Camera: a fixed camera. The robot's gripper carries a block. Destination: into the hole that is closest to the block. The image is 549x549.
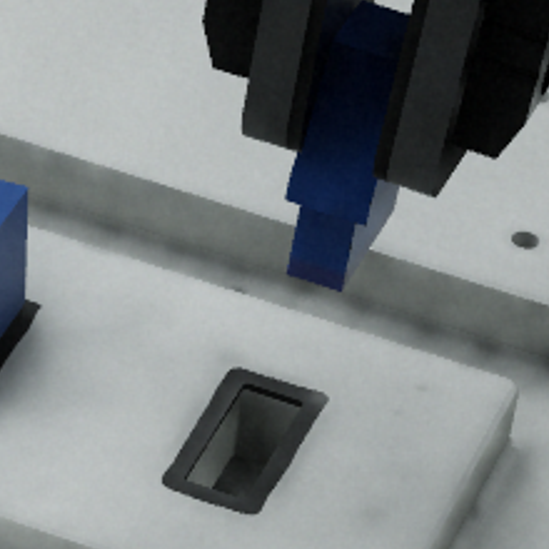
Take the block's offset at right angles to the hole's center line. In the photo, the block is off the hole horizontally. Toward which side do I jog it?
The left side

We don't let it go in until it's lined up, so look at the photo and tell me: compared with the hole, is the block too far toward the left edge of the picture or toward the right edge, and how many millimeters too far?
Toward the right edge, 6.9 mm

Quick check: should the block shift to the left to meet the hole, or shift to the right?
It should shift to the left.

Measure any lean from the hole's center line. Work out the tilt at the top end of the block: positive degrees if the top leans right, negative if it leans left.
+2°

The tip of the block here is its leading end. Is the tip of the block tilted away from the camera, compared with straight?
No

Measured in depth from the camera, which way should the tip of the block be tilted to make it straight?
Away from the camera

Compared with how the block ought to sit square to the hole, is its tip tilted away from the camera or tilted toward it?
Toward it
